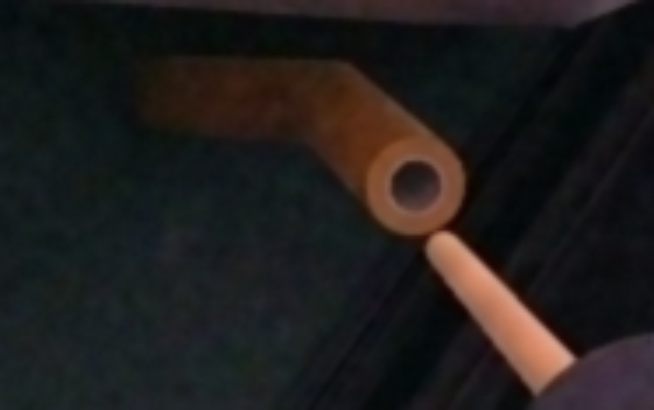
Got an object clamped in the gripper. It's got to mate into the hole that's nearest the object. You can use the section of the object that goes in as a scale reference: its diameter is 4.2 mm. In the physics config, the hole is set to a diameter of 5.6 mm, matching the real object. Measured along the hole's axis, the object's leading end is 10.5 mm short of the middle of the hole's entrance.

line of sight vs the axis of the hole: 16 degrees
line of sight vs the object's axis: 17 degrees
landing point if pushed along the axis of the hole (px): (420, 225)
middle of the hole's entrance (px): (415, 186)
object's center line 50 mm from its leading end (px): (559, 381)
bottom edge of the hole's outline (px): (416, 212)
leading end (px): (441, 247)

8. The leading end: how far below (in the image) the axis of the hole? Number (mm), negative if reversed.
4.3
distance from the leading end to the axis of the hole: 4.3 mm
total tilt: 1 degree
